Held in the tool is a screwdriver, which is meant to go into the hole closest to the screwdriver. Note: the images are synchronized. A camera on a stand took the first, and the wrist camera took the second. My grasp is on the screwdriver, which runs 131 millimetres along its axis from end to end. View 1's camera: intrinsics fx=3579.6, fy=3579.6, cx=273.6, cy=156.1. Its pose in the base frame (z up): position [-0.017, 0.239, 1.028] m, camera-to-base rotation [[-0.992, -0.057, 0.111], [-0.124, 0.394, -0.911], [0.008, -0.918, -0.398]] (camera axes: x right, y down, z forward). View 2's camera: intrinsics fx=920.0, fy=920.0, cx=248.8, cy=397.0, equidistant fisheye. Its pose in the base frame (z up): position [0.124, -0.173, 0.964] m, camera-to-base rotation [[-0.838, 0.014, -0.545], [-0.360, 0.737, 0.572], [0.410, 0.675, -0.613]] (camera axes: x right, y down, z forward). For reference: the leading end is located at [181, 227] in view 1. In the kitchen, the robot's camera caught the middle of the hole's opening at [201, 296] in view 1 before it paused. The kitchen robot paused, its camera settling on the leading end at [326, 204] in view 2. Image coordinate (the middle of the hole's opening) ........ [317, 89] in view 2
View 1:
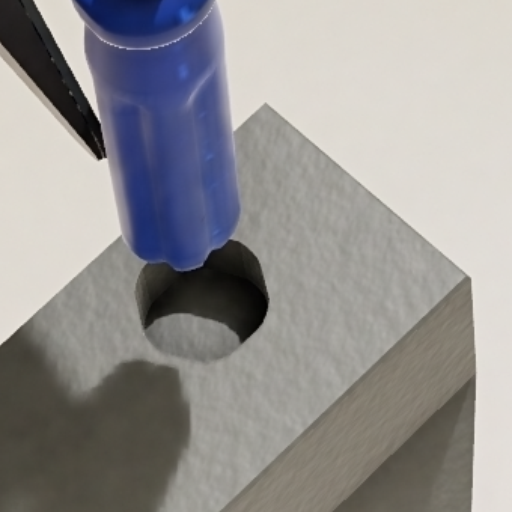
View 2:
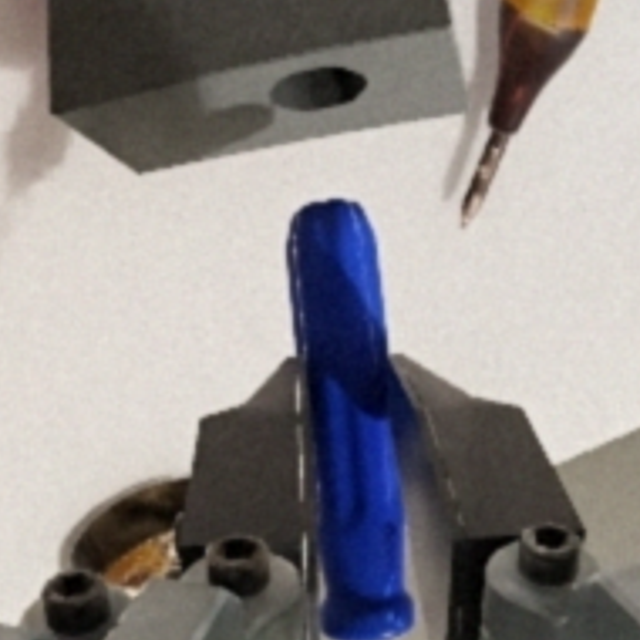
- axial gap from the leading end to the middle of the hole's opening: 19.6 mm
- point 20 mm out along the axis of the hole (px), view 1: [184, 220]
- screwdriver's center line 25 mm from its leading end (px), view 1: [166, 134]
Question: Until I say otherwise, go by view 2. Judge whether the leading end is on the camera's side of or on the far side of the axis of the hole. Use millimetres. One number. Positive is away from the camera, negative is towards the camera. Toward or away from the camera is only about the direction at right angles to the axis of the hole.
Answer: 0.3
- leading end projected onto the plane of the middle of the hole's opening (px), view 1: [197, 301]
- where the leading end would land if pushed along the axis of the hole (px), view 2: [313, 91]
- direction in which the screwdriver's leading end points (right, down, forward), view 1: [0.04, 0.41, 0.91]
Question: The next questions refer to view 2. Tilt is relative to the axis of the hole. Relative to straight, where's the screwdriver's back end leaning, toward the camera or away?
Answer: It's leaning away from the camera.
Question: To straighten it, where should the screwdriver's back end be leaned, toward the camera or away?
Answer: It should be leaned toward the camera.
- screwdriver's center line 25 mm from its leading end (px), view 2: [344, 364]
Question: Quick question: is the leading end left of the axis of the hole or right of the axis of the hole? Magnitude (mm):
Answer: 0.8 mm left
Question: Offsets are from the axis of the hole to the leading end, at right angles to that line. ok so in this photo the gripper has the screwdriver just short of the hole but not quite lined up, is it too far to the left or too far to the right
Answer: too far to the left
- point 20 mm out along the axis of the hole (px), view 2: [331, 205]
